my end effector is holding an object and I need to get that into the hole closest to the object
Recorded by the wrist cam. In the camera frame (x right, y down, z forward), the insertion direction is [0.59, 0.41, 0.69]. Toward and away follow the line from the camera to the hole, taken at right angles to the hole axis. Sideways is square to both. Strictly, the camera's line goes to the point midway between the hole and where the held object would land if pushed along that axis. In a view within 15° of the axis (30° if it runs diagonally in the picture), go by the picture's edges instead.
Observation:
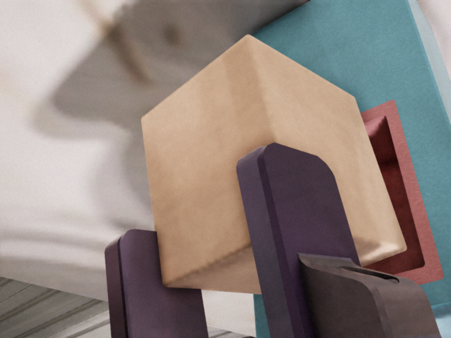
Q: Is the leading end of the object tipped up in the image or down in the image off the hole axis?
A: up
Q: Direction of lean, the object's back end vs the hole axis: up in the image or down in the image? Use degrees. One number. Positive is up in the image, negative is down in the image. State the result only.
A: -12.3
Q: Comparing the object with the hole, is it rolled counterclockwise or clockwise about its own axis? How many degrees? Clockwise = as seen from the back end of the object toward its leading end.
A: counterclockwise, 2.2°
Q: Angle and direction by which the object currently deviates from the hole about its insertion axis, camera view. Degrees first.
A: 2.2° counterclockwise
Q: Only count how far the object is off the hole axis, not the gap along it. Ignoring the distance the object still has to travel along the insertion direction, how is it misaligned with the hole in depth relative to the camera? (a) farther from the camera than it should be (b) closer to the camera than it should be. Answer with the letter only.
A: a
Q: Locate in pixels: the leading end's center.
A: (319, 197)
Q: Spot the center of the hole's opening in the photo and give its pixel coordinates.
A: (335, 207)
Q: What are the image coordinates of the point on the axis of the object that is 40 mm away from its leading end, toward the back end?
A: (228, 168)
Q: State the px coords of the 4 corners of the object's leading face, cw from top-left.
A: (252, 157), (355, 95), (409, 250), (285, 297)
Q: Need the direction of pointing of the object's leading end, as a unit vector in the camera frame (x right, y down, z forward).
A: [0.69, 0.21, 0.69]
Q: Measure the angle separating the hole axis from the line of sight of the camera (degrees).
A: 34.2°
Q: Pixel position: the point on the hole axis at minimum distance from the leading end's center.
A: (325, 199)
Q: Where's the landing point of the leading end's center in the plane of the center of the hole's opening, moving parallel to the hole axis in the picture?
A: (330, 205)
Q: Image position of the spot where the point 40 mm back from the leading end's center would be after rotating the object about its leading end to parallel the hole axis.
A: (243, 136)
